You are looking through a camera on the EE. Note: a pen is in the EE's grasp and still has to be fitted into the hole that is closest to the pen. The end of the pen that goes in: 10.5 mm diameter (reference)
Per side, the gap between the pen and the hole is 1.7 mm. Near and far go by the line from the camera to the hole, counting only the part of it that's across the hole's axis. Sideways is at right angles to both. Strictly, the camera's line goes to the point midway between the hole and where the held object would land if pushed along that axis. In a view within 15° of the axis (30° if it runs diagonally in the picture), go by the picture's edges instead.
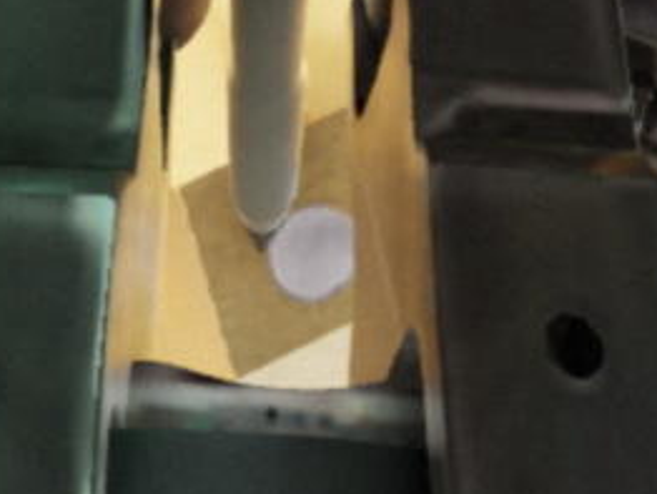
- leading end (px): (261, 246)
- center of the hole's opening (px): (313, 251)
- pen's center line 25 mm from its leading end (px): (264, 162)
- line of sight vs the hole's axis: 26 degrees
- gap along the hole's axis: 0.0031 m
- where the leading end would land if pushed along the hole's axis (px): (266, 254)
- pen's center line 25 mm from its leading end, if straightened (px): (216, 176)

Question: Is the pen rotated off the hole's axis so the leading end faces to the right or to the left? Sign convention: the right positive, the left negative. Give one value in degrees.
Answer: -16

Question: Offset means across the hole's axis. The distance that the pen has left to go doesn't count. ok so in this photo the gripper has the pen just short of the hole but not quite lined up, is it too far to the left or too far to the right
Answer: too far to the left

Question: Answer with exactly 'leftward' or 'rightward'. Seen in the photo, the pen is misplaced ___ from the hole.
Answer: leftward

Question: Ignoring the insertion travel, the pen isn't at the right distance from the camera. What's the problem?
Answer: It's too far from the camera.

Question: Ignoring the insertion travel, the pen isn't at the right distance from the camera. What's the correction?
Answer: Bring it closer to the camera.
